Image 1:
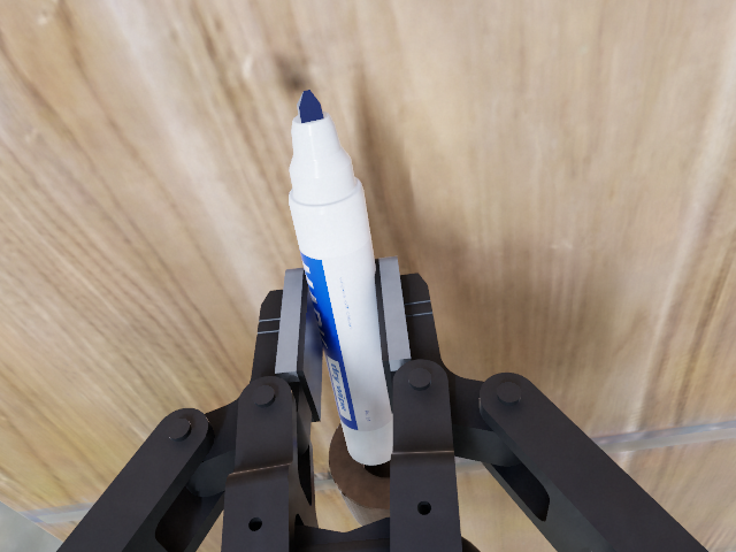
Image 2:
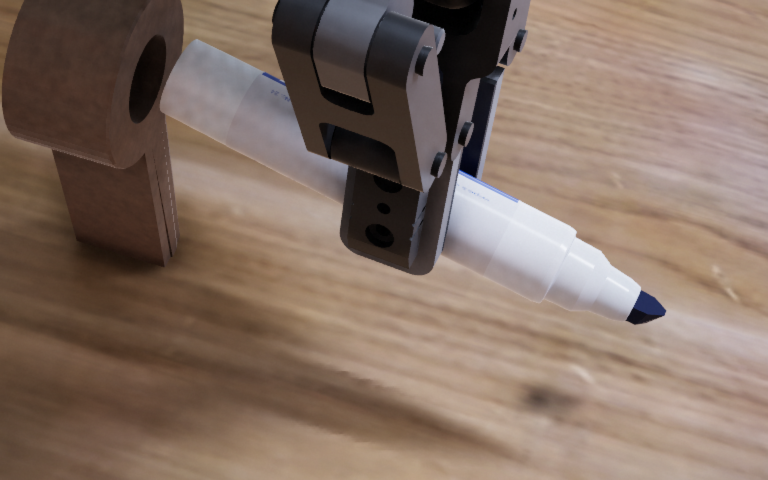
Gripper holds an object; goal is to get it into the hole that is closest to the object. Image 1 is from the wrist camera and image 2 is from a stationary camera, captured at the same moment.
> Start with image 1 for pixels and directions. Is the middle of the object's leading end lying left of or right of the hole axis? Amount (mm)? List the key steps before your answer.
Leading end at (374, 442), hole at (388, 448)
Gap along the axis ≈ 5.9 mm
Pushed straight in, it lands at (377, 451)
Its miss has a component of 10.8 px left
Scale that way ≈ 2.95 px/mm
Offset = 10.8 / 2.95 = 3.7 mm
Answer: 3.7 mm left

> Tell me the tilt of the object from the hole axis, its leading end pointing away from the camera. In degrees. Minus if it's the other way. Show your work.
If it were straight, the object would be seen about 29° from end-on
It's seen about 40° from end-on
Its back end leans 40 - 29 = 11° away from the camera, so its leading end points toward the camera
Answer: -11

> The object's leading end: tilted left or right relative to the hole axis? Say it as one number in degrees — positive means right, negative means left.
-6
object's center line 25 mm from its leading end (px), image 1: (364, 390)
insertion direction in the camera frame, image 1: [0.19, 0.68, 0.71]
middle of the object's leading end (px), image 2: (178, 75)
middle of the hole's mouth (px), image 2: (147, 79)
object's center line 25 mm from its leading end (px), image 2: (278, 125)
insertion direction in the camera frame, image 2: [-0.95, -0.28, 0.16]
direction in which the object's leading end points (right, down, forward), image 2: [-0.89, -0.45, 0.07]
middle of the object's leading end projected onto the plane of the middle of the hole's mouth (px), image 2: (154, 68)

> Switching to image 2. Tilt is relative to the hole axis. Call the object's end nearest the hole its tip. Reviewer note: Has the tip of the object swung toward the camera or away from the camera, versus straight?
The tip has swung 5° toward the camera.
